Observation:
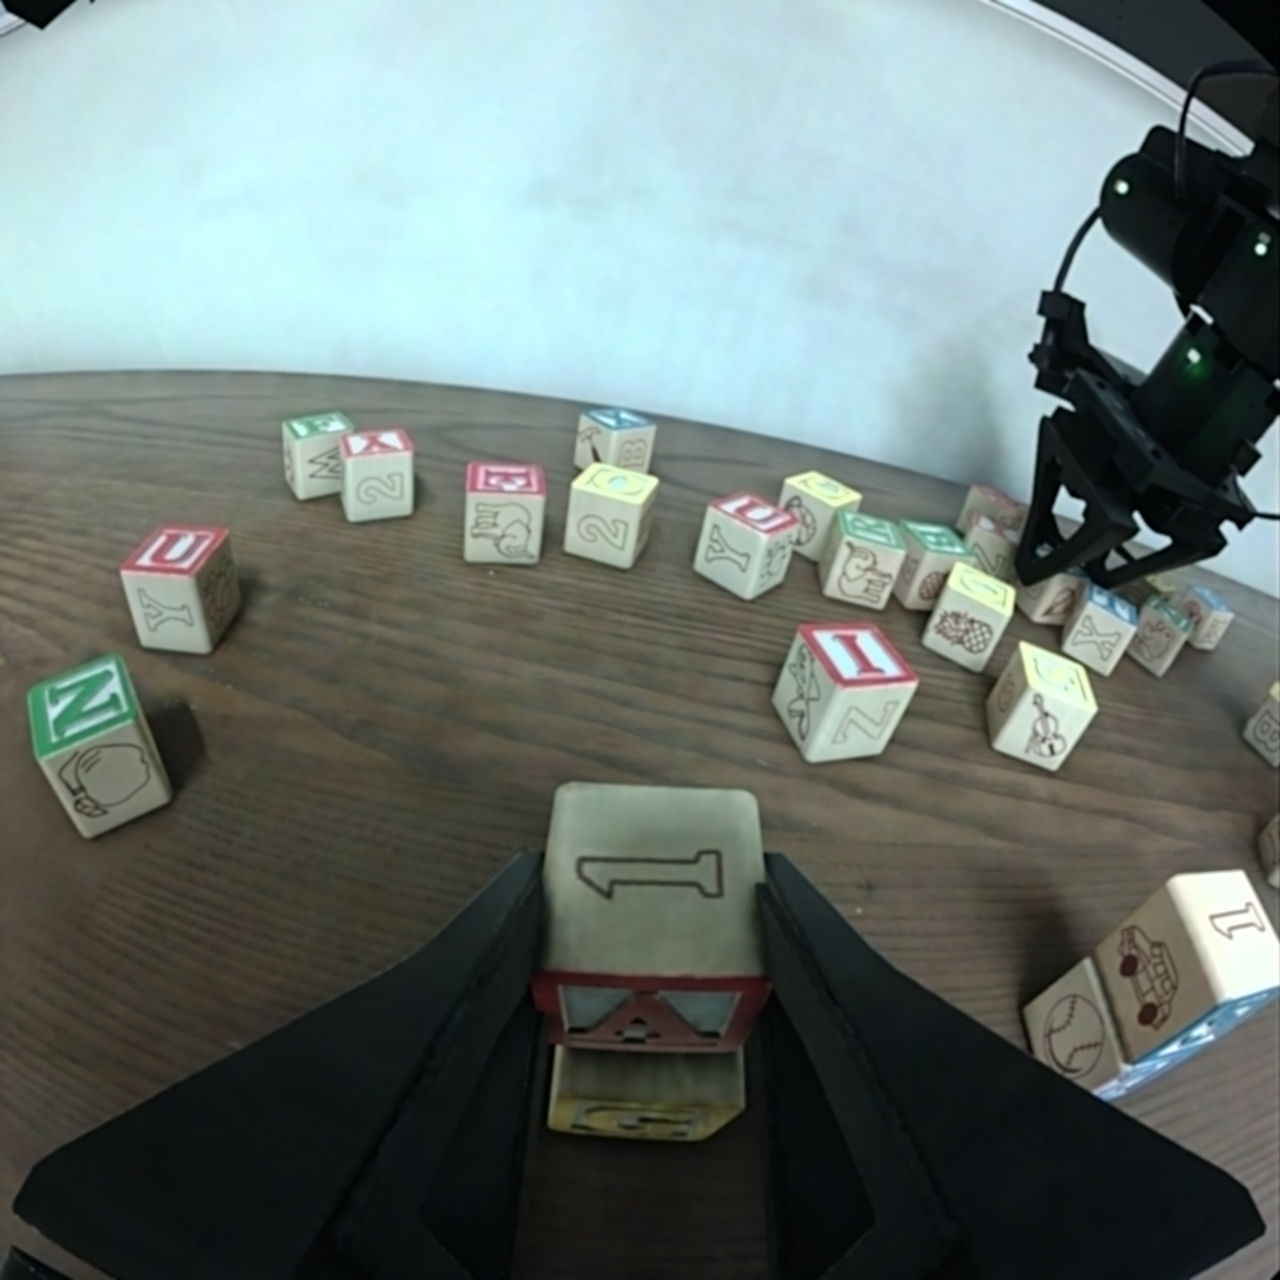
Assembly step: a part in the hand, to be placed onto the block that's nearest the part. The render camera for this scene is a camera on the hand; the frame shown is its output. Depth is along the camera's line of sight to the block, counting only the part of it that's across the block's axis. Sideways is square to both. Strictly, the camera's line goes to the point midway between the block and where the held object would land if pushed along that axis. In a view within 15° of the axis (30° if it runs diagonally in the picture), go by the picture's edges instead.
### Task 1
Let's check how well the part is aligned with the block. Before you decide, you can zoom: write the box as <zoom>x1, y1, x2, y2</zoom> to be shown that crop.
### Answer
<zoom>380, 760, 860, 1240</zoom>
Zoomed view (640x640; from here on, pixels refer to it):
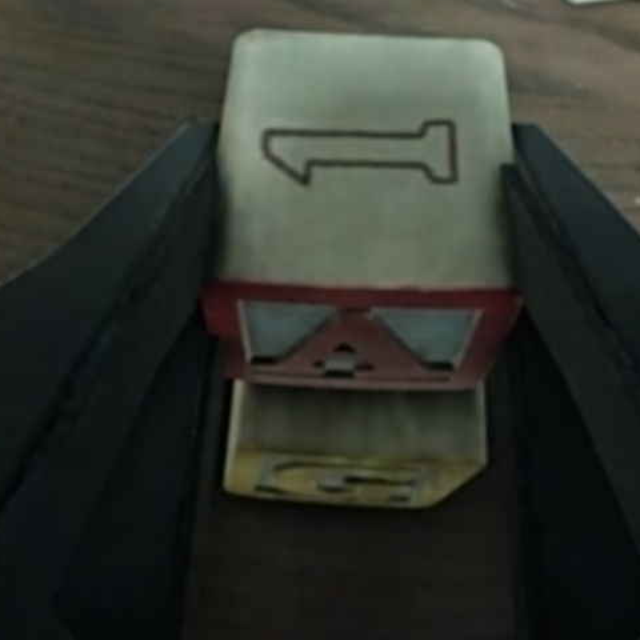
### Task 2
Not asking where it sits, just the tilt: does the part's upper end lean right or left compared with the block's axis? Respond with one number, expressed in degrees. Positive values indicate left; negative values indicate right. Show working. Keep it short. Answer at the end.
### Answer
Lower end at [354, 277]
30 mm back along its center line: [367, 150]
If it were straight, that would be at [407, 148]
The difference has a component of 35.4 px left
At about 10.19 px/mm, that's 35.4 / 10.19 = 3.5 mm
Its upper end leans asin(3.5 / 30) = 7° that way, so its lower end points right
So: 7
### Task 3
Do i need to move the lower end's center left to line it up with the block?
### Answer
No
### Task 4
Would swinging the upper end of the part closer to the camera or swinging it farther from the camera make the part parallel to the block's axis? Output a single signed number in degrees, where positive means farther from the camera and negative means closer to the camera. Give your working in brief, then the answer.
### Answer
Lower end at [354, 277]
30 mm back along its center line: [367, 150]
If it were straight, that would be at [407, 148]
The difference has a component of 15.7 px closer to the camera
At about 8.23 px/mm, that's 15.7 / 8.23 = 1.9 mm
Its upper end leans asin(1.9 / 30) = 4° that way, so its lower end points farther from the camera
So: 4
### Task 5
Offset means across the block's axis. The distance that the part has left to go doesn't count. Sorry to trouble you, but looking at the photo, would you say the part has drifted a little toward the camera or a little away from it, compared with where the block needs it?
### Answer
away
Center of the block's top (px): [370, 345]
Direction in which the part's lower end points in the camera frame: [-0.04, 0.80, 0.60]
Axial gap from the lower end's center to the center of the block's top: 4.1 mm
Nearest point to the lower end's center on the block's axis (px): [376, 333]
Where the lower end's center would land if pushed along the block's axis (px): [348, 290]
